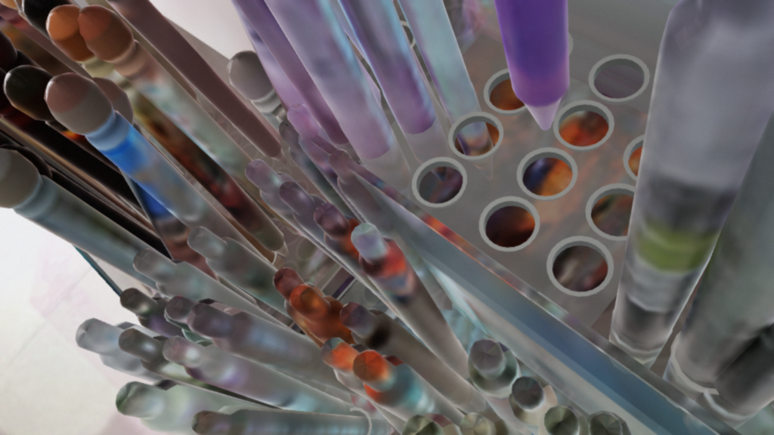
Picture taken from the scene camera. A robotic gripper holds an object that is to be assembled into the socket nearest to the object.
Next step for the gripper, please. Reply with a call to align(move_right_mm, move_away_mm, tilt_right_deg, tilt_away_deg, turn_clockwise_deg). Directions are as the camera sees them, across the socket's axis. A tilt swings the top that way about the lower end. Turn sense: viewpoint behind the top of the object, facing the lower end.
align(-1.0, -1.1, 0, -1, 0)
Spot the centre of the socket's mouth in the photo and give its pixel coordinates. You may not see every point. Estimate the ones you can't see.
(546, 173)
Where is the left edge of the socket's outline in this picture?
(521, 176)
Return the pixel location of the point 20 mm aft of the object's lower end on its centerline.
(539, 68)
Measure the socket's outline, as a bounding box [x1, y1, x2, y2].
[521, 151, 572, 195]
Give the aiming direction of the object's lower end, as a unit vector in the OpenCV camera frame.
[0.28, 0.42, 0.86]
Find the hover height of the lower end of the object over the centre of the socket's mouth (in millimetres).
17.3
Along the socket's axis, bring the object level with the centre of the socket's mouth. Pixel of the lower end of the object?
(550, 168)
